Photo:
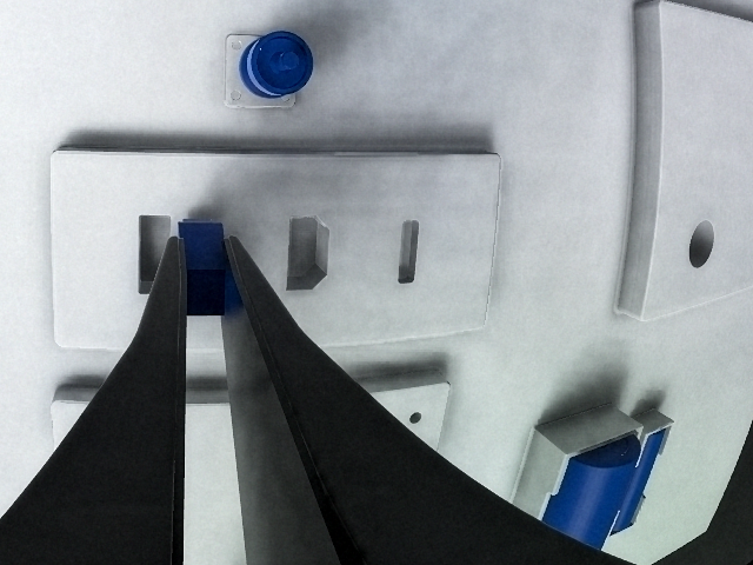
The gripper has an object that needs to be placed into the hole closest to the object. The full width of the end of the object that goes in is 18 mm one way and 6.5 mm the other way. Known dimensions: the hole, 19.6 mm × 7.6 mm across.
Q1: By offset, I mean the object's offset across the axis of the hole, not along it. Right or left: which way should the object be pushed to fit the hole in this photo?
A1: It should be pushed to the left.
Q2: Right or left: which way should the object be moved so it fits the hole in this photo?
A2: left
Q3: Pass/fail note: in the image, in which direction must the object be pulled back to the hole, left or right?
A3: Left
